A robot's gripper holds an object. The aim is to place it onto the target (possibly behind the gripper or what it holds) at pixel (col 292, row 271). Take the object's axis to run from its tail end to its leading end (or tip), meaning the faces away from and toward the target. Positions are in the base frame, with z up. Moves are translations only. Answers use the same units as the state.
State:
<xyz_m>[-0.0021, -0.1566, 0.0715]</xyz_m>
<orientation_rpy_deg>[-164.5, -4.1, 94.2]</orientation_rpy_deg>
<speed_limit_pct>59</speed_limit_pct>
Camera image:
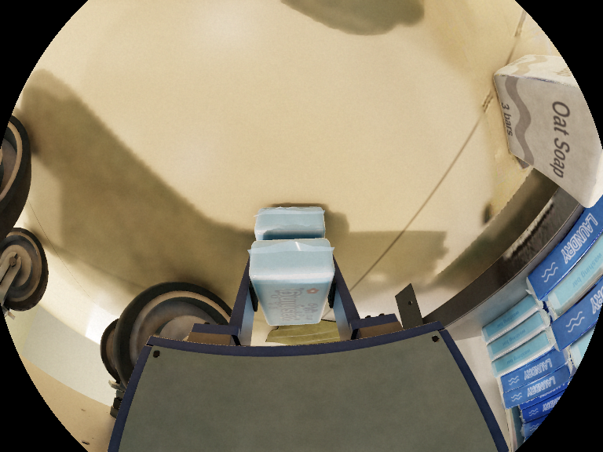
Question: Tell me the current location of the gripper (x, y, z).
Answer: [-0.0021, -0.1566, 0.0715]
